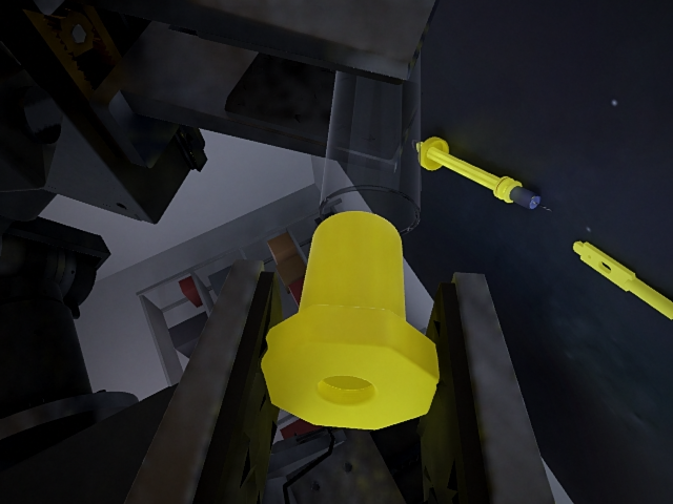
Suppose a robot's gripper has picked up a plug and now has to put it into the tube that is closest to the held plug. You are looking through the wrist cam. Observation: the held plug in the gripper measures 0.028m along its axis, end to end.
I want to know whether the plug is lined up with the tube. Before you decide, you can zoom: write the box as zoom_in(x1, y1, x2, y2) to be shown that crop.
zoom_in(150, 110, 470, 430)
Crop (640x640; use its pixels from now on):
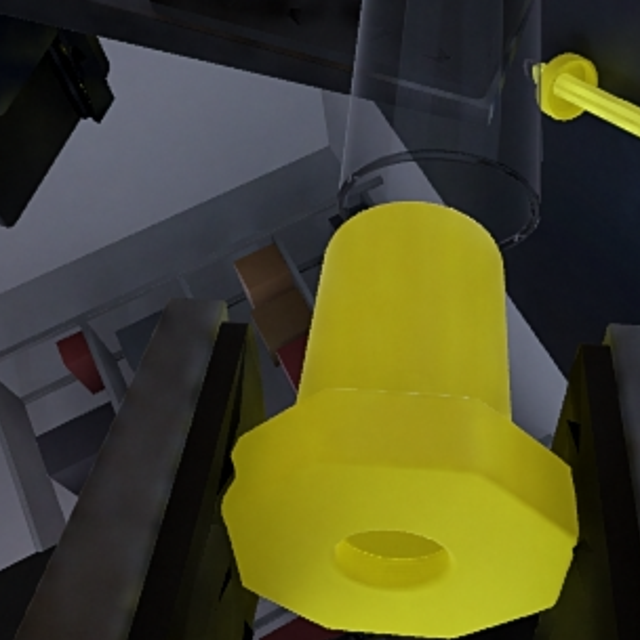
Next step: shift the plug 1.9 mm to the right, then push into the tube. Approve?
Not yet. Swing the plug's rear end 19° further from the camera, pivoting on its leading end. Then make that move, and guide it straight in.
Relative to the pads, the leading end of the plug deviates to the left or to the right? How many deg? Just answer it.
0°
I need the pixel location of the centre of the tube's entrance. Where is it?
[437, 213]
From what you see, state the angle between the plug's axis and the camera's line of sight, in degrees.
44°
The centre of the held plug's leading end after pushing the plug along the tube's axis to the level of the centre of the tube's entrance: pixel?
[417, 212]
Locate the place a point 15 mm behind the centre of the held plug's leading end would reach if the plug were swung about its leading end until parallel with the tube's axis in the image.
[400, 429]
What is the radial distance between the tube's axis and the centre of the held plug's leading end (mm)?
1.9 mm
